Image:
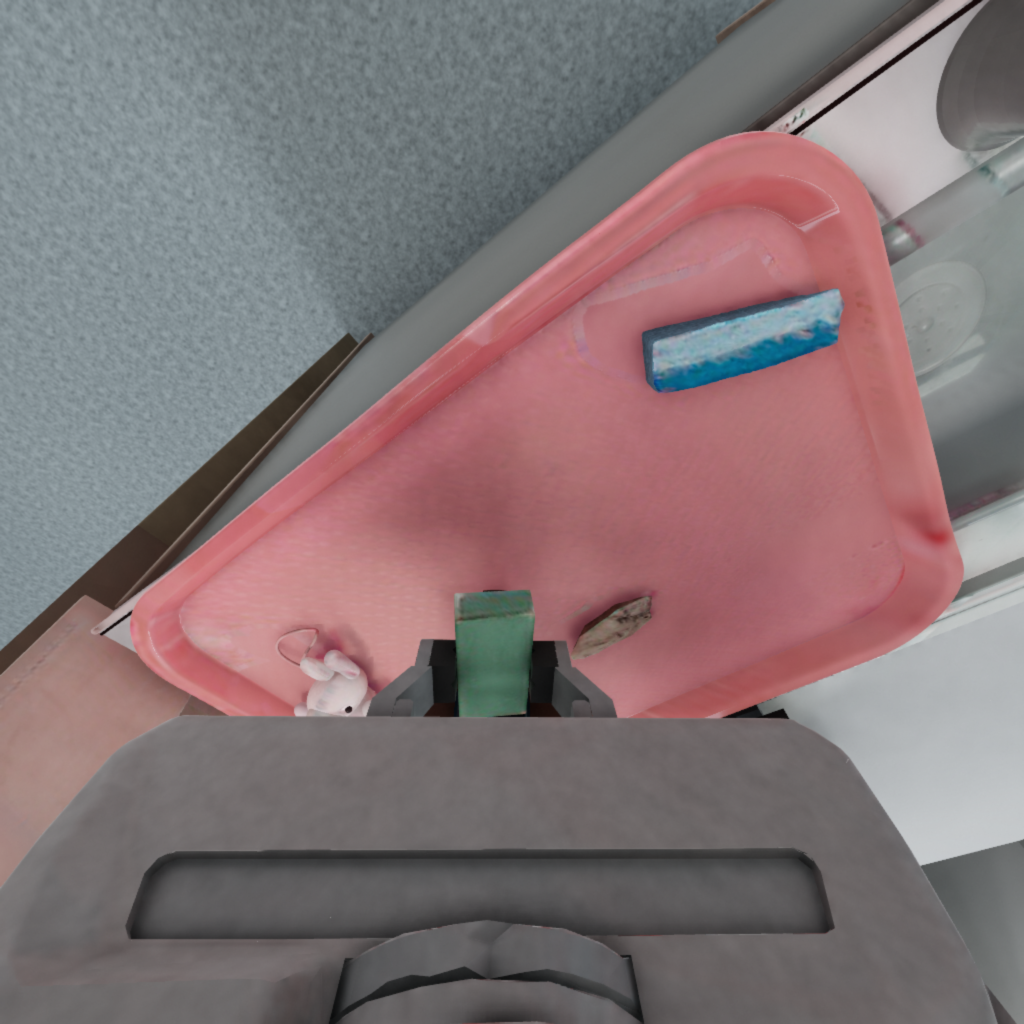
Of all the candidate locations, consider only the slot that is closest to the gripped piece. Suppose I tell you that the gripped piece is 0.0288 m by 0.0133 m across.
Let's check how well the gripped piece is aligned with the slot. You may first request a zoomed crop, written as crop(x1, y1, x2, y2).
crop(350, 530, 570, 750)
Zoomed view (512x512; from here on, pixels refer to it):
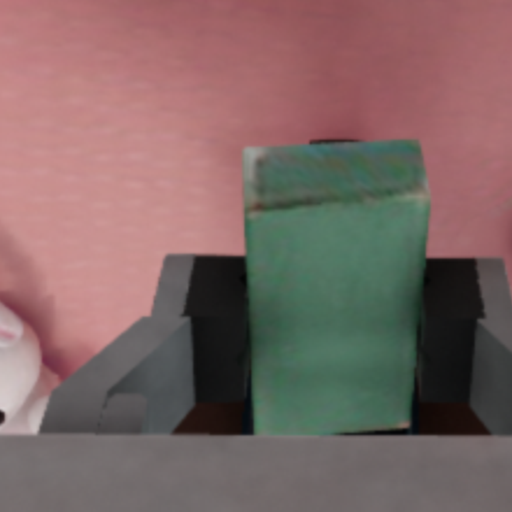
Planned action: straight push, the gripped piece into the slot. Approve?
Not yet. Twist the gripped piece 6° clockwise, as seen from its tail end. Then slide it straight in.
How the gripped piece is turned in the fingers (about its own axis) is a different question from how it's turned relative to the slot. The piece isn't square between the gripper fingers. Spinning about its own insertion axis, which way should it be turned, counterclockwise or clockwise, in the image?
clockwise
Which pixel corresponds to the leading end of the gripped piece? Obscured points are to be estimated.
(330, 403)
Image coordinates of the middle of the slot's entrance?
(330, 412)
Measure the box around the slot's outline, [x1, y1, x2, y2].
[246, 377, 412, 449]
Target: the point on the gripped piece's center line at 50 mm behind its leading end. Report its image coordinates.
(334, 223)
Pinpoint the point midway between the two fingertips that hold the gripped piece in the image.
(334, 280)
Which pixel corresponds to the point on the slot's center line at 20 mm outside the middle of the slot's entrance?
(330, 346)
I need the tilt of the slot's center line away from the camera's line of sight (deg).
34°
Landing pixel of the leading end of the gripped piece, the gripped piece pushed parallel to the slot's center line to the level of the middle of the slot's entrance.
(330, 412)
